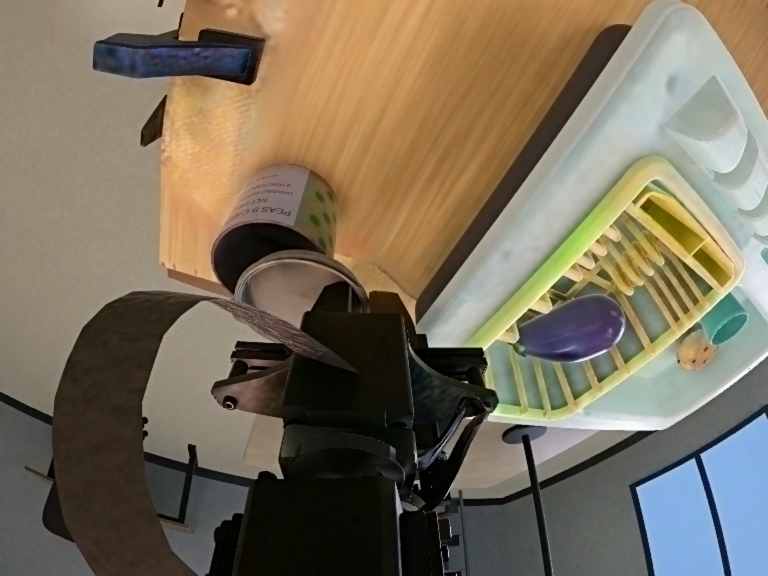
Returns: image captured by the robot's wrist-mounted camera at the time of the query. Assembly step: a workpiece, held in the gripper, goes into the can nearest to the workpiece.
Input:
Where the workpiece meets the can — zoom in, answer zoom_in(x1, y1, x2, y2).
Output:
zoom_in(180, 90, 490, 400)
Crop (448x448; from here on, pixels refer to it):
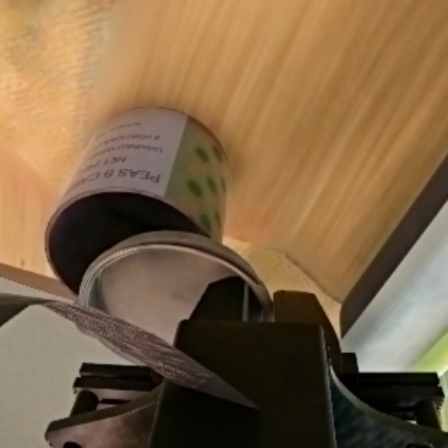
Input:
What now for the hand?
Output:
Move the workpiece 19.1 mm left and 1.3 mm toward the camera. Then guide it straight in.
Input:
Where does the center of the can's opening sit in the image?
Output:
(129, 261)
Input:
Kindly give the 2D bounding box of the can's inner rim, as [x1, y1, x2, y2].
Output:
[48, 192, 213, 317]
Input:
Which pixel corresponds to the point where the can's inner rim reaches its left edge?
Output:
(48, 242)
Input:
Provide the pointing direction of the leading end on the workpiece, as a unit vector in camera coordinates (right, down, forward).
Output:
[-0.02, -0.70, 0.71]
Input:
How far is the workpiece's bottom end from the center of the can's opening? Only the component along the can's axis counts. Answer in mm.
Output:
9.8 mm
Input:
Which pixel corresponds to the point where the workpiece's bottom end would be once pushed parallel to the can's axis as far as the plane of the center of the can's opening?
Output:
(182, 276)
